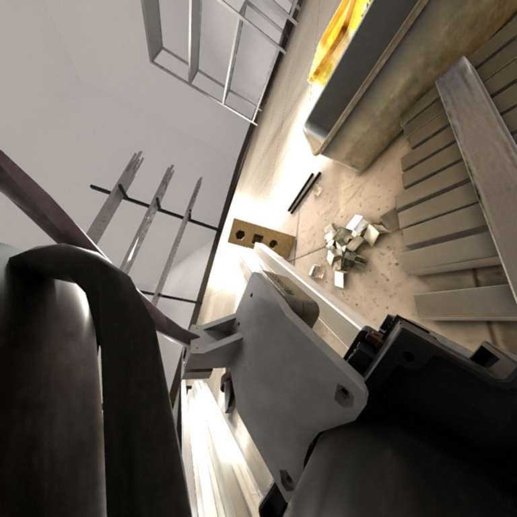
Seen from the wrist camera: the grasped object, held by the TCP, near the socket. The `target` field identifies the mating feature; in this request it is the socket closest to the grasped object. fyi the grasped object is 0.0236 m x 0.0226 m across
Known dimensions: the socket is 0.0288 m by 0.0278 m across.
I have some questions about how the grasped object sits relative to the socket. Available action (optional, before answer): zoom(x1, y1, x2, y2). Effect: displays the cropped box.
zoom(210, 200, 310, 300)
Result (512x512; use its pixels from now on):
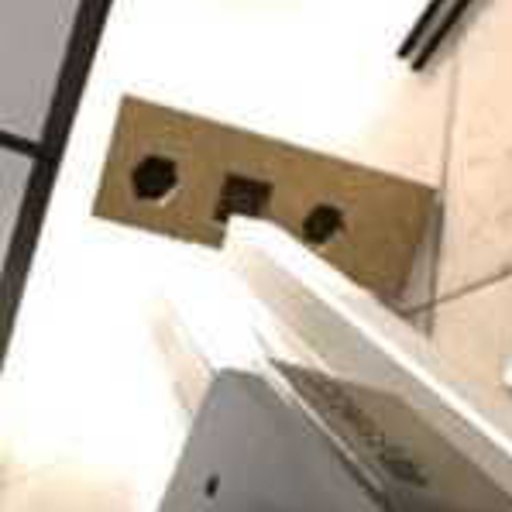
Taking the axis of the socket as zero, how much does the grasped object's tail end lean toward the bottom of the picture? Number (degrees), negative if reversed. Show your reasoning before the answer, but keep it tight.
Leading end at [246, 243]
50 mm back along its center line: [279, 272]
If it were straight, that would be at [274, 265]
The difference has a component of 7.7 px toward the bottom of the picture
At about 2.21 px/mm, that's 7.7 / 2.21 = 3.5 mm
Its tail end leans asin(3.5 / 50) = 4° that way, so its leading end points toward the top of the picture
So: +4
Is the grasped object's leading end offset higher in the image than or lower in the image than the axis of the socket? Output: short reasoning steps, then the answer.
Leading end at [246, 243], socket at [242, 204]
Gap along the axis ≈ 32.6 mm
Pushed straight in, it lands at [230, 231]
Its miss has a component of 26.4 px toward the bottom of the picture
Scale that way ≈ 1.86 px/mm
Offset = 26.4 / 1.86 = 14.2 mm
So: lower
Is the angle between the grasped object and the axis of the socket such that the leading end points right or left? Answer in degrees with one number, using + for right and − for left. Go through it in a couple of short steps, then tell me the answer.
Leading end at [246, 243]
50 mm back along its center line: [279, 272]
If it were straight, that would be at [274, 265]
The difference has a component of 5.7 px right
At about 2.18 px/mm, that's 5.7 / 2.18 = 2.6 mm
Its tail end leans asin(2.6 / 50) = 3° that way, so its leading end points left
So: -3
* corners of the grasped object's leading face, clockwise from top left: [231, 215], [273, 225], [260, 269], [218, 261]
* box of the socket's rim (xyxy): [210, 171, 274, 236]
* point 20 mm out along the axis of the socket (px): [252, 210]
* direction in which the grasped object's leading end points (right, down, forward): [-0.30, -0.32, 0.90]
